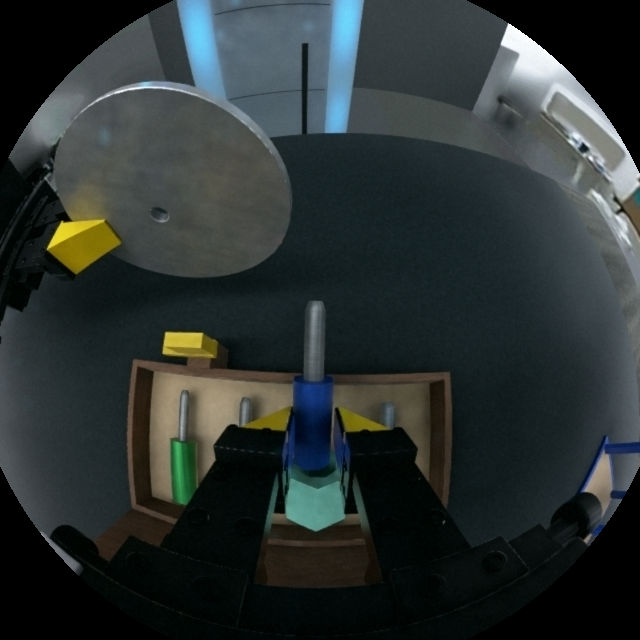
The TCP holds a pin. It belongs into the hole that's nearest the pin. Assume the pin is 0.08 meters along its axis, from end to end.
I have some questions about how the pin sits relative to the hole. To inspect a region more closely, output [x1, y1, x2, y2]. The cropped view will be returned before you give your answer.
[220, 370, 390, 540]
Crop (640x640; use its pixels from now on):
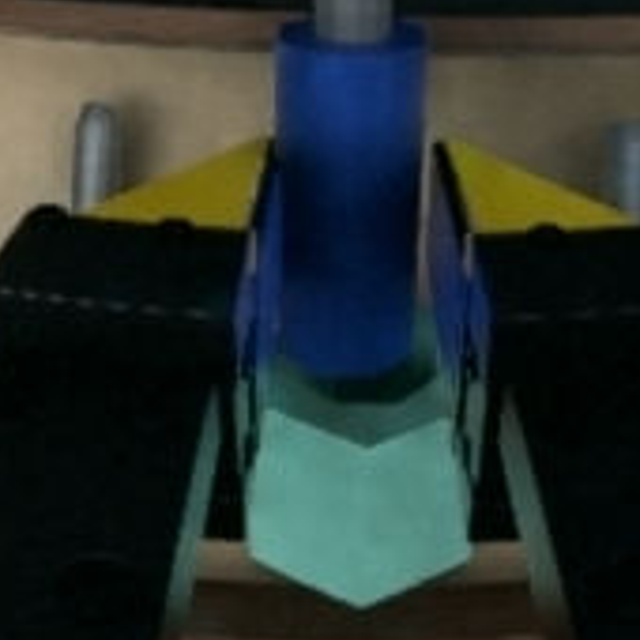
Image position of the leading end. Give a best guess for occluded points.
[345, 339]
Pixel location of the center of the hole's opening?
[365, 358]
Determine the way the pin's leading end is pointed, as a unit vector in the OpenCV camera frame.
[-0.03, 1.00, 0.04]
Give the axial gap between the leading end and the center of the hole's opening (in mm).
3.0 mm
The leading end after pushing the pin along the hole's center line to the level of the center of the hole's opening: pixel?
[344, 355]
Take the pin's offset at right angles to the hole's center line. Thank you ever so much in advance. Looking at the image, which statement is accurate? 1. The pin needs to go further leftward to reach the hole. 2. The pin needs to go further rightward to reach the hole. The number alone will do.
2
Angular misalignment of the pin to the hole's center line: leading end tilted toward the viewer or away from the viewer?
toward
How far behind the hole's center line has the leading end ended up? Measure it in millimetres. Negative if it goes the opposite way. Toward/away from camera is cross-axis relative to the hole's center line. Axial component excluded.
0.6
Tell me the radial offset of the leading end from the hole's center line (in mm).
2.9 mm
